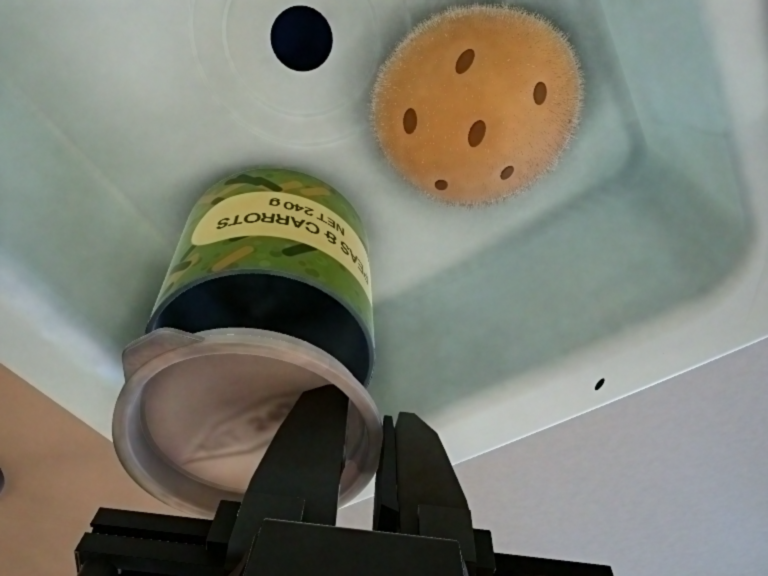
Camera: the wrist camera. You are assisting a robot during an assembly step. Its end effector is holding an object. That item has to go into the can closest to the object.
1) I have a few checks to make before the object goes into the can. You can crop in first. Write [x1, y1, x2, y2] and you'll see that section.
[110, 186, 500, 576]
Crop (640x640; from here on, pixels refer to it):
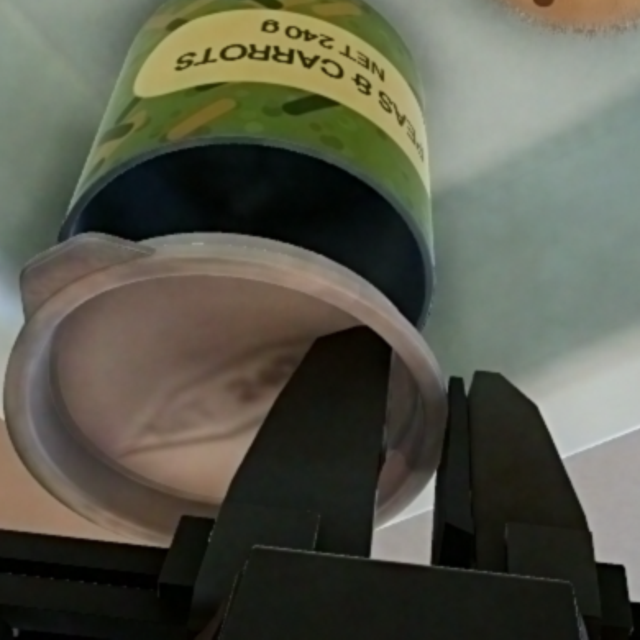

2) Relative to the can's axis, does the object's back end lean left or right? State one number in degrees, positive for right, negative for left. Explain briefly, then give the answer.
Leading end at [237, 379]
10 mm back along its center line: [228, 430]
If it were straight, that would be at [229, 431]
The difference has a component of 1.5 px left
At about 6.98 px/mm, that's 1.5 / 6.98 = 0.2 mm
Its back end leans asin(0.2 / 10) = 1° that way, so its leading end points right
Final answer: -1

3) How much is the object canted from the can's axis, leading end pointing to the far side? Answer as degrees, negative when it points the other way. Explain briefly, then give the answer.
If it were straight, the object would be seen about 49° from end-on
It's seen about 47° from end-on
Its back end leans 49 - 47 = 2° to the near side, so its leading end points to the far side
Final answer: 2
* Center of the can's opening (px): [248, 287]
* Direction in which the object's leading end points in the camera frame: [-0.04, -0.58, 0.82]
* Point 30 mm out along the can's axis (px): [227, 430]
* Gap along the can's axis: 20.4 mm
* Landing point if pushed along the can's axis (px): [251, 286]
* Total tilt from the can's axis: 2 degrees
